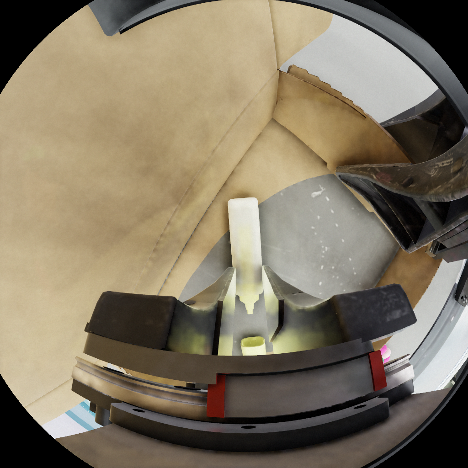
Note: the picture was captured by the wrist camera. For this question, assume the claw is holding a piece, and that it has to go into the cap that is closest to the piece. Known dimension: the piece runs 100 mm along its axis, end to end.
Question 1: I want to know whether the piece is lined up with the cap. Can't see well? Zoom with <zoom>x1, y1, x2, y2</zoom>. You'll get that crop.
<zoom>210, 250, 310, 350</zoom>
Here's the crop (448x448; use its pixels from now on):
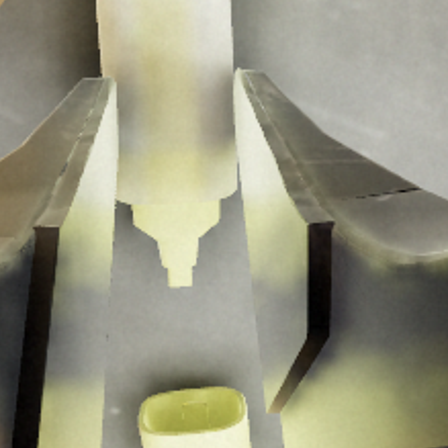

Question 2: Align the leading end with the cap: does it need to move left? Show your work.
Leading end at (180,284), cap at (192,411)
Gap along the axis ≈ 34.8 mm
Pushed straight in, it lands at (199,410)
Its miss has a component of 7.2 px right
Scale that way ≈ 4.59 px/mm
Offset = 7.2 / 4.59 = 1.6 mm
Final answer: Yes

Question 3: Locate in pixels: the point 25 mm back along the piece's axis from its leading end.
(174,175)

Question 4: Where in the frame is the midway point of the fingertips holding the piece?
(168,68)

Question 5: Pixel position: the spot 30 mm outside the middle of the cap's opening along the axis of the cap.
(175,304)

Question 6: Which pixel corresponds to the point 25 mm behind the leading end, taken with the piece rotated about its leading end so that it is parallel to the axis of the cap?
(163,176)
